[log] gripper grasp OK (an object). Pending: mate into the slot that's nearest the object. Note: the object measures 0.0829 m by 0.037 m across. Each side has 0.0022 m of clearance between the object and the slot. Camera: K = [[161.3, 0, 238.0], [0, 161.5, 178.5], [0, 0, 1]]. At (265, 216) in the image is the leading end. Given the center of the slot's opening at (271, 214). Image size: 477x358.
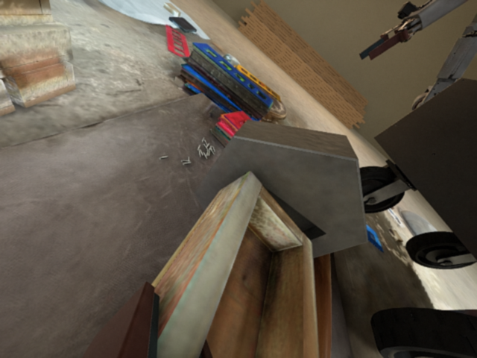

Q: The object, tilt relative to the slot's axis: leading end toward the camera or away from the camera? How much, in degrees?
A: away, 5°

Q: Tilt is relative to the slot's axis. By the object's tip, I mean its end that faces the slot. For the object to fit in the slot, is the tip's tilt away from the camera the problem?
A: Yes

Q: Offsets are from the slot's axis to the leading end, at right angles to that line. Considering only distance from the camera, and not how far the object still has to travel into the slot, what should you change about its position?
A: Move it farther from the camera

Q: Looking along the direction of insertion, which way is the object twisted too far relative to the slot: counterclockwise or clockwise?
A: clockwise

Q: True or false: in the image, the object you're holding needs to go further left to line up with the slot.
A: False

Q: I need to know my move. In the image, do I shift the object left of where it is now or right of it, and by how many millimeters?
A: Right of it, 4.5 mm

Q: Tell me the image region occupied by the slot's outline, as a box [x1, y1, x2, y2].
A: [221, 172, 326, 247]

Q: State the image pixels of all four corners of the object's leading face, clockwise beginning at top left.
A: (219, 190), (250, 169), (313, 243), (276, 251)

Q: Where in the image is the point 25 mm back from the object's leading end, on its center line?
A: (259, 240)

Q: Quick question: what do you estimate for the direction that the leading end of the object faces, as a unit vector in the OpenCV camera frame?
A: [0.32, -0.51, 0.80]

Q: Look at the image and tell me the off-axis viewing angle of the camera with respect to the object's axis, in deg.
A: 45°

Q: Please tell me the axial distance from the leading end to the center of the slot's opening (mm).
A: 7.2 mm

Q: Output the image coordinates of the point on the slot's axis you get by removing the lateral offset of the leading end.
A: (270, 221)

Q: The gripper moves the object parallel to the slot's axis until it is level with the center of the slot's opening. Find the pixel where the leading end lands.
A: (267, 210)
